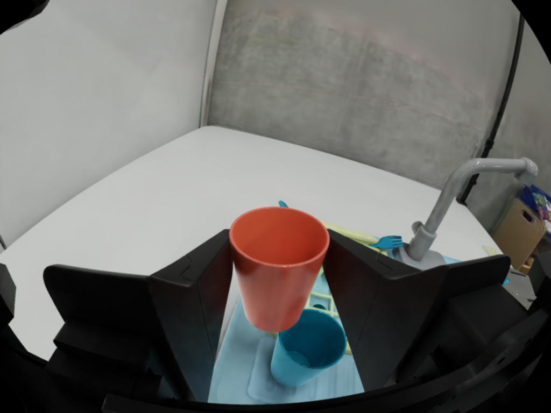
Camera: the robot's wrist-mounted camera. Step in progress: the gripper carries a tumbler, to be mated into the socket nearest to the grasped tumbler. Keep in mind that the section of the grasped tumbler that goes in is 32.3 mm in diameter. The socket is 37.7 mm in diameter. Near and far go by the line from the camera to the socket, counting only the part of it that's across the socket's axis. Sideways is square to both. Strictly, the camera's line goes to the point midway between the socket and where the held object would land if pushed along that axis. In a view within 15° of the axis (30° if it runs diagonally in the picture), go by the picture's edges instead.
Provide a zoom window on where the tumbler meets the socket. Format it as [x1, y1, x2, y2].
[100, 153, 360, 413]
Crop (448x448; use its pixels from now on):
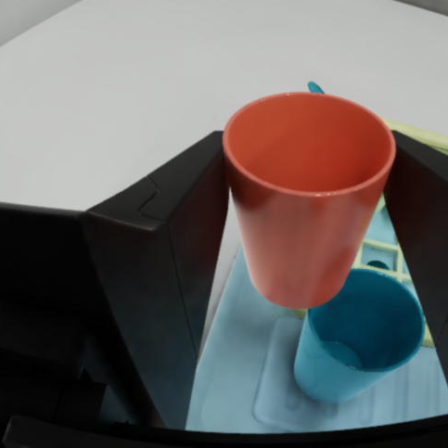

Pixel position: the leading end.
[297, 269]

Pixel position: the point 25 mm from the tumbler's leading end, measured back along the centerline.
[302, 216]

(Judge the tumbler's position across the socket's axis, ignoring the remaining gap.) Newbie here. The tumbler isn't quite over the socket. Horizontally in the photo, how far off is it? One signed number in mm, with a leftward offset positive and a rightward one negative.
+27.6 mm

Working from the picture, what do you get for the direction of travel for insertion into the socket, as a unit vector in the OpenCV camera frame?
[-0.19, 0.84, 0.51]

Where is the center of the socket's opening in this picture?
[368, 316]

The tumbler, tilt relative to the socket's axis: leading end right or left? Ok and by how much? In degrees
8 degrees right

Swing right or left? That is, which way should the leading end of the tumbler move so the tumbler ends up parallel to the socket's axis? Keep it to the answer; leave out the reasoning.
left

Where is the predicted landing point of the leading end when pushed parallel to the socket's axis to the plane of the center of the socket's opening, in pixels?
[292, 285]
